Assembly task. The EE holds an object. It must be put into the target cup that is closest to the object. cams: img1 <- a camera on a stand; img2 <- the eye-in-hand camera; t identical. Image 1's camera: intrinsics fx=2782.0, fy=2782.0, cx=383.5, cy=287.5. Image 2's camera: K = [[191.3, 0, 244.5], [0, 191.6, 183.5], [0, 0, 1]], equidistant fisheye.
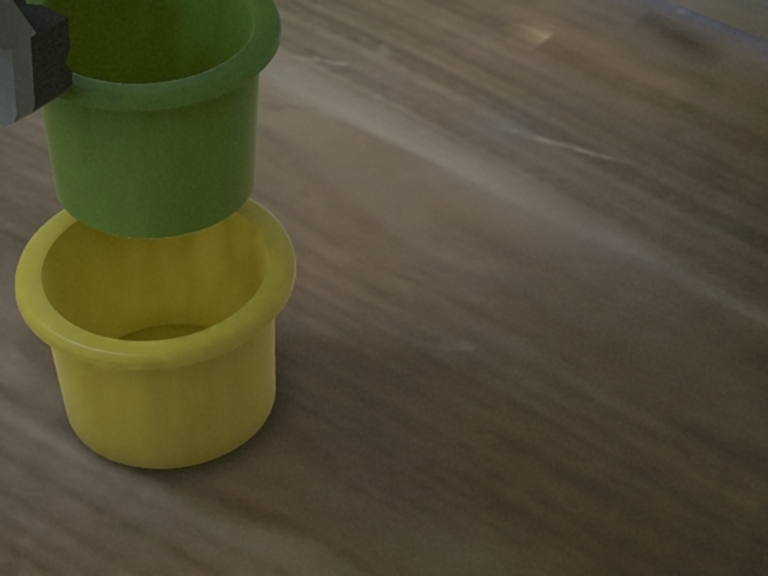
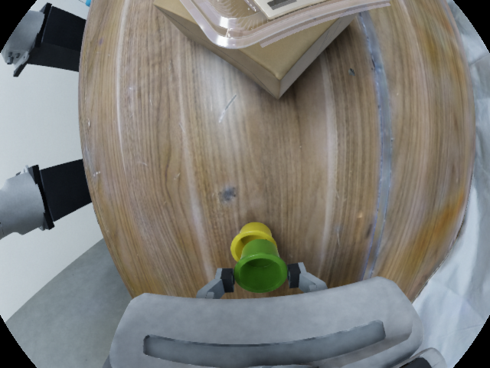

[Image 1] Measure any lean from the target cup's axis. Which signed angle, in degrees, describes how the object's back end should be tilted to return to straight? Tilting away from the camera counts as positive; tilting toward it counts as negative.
-2.6°
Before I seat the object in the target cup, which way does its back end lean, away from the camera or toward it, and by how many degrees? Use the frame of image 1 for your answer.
Away from the camera, by 2.6 degrees.
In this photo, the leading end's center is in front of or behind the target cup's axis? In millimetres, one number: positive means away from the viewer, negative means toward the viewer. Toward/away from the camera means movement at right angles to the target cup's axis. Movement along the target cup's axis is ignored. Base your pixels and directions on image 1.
9.5
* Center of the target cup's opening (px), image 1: [154, 263]
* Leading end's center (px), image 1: [155, 180]
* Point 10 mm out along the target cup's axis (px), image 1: [149, 224]
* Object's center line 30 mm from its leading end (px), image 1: [146, 51]
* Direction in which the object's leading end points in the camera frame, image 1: [0.01, 0.79, 0.61]
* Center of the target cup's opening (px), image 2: [253, 251]
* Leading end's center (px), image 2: [259, 253]
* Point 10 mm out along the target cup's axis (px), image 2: [253, 256]
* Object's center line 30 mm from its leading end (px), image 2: [260, 271]
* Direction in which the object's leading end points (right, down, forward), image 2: [0.05, -0.25, 0.97]
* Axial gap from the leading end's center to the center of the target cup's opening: 13.0 mm
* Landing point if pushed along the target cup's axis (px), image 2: [260, 247]
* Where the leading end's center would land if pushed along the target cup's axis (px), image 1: [161, 232]
